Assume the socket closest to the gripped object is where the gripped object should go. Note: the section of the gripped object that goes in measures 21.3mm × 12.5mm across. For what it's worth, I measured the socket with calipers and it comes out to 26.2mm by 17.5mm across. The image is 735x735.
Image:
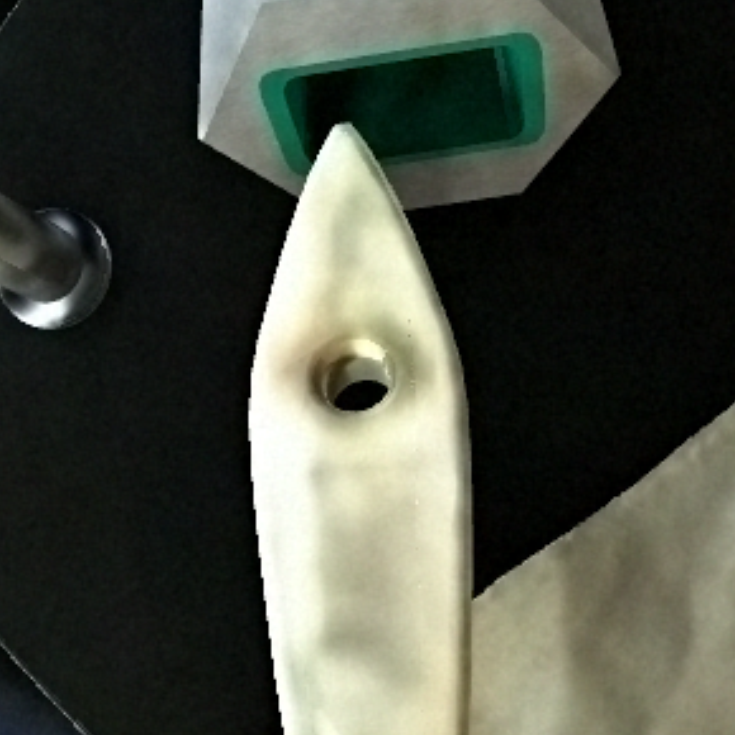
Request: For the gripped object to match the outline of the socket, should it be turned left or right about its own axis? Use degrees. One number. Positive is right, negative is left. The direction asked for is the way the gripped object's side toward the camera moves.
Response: -3

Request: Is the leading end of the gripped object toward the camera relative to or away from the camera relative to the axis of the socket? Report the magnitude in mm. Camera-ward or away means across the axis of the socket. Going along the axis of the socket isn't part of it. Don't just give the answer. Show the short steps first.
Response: Leading end at (347, 145), socket at (408, 109)
Gap along the axis ≈ 3.2 mm
Pushed straight in, it lands at (346, 123)
Its miss has a component of 7.9 px away from the camera
Scale that way ≈ 5.32 px/mm
Offset = 7.9 / 5.32 = 1.5 mm
Answer: Away, 1.5 mm

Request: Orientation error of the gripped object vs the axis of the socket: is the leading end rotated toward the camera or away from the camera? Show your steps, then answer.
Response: Leading end at (347, 145)
50 mm back along its center line: (375, 596)
If it were straight, that would be at (381, 588)
The difference has a component of 9.8 px away from the camera
At about 2.34 px/mm, that's 9.8 / 2.34 = 4.2 mm
Its rear end leans asin(4.2 / 50) = 5° that way, so its leading end points toward the camera
Answer: Toward

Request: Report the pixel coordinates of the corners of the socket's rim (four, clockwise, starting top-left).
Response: (278, 79), (518, 42), (525, 137), (310, 169)

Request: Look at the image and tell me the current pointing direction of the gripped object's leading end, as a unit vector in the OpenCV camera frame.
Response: [-0.06, -0.85, 0.52]

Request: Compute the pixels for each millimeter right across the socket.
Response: 8.8
